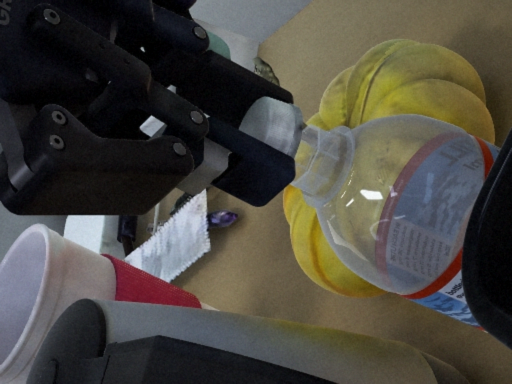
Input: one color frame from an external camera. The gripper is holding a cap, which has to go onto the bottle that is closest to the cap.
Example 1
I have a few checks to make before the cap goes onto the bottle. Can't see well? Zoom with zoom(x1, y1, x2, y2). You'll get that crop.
zoom(190, 60, 340, 210)
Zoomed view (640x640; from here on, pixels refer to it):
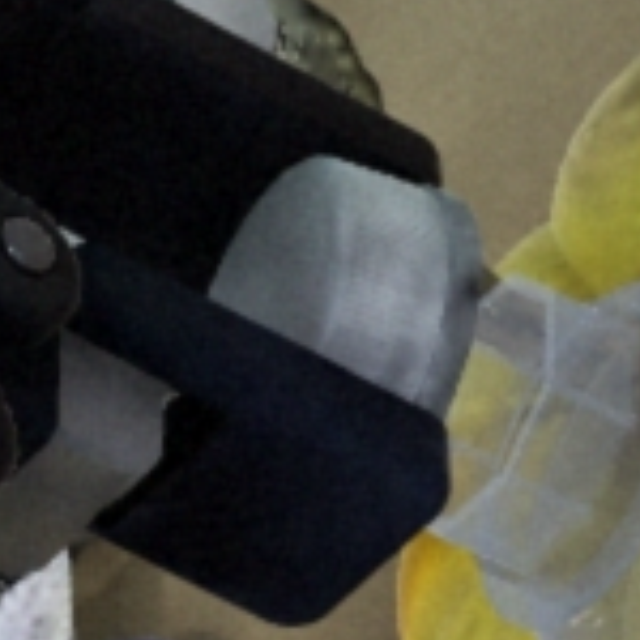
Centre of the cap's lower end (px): (394, 363)
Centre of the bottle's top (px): (477, 403)
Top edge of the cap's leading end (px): (458, 196)
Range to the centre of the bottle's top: 54.9 cm
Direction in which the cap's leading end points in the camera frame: [0.87, 0.31, 0.37]
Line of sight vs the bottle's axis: 65°
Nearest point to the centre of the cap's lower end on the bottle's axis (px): (396, 367)
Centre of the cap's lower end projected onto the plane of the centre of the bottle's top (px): (474, 399)
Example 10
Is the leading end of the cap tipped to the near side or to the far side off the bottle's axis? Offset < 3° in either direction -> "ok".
ok
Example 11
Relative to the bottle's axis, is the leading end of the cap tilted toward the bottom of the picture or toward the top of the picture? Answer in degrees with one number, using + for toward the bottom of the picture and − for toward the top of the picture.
-4
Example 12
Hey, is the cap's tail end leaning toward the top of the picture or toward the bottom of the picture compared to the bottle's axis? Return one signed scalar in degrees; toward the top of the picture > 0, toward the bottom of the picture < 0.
-4
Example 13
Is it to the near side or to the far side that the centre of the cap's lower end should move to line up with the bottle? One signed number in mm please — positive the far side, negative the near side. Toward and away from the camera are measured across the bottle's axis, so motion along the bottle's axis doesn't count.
-1
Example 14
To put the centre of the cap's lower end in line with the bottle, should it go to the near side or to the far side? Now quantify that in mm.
Near side, 1 mm
